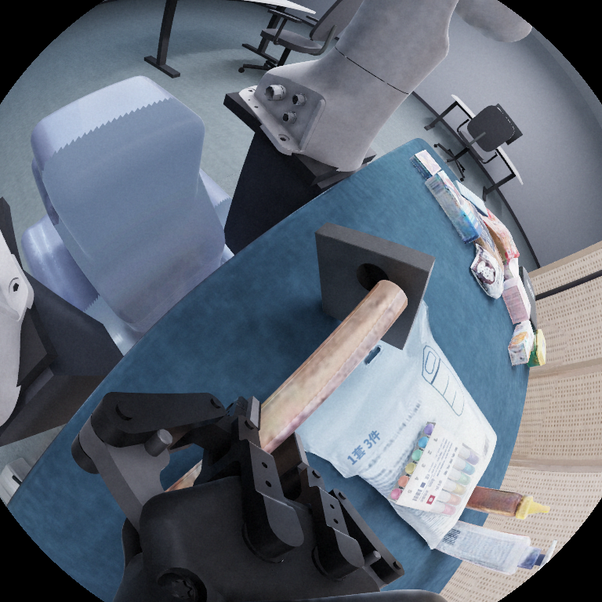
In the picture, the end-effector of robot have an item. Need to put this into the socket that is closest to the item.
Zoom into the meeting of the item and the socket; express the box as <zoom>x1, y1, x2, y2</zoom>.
<zoom>300, 210, 480, 390</zoom>
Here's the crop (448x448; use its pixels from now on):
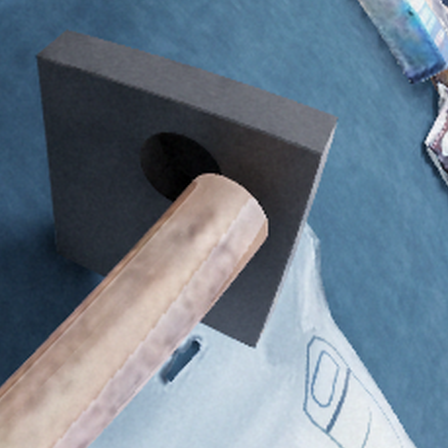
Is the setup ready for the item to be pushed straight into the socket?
Not yet. Swing the item's tail end 6° right and 15° toward the camera, pivoting on its leading end. Shift the item 17.7 mm left and 7.9 mm away from the camera. Then push it straight in.
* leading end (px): [233, 204]
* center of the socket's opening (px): [180, 171]
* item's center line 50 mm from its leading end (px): [115, 341]
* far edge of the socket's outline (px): [165, 197]
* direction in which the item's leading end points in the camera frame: [0.70, -0.69, 0.21]
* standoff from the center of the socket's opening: 6.4 mm
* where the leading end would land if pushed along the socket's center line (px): [242, 190]
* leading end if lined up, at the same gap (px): [170, 184]
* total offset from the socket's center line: 19.4 mm
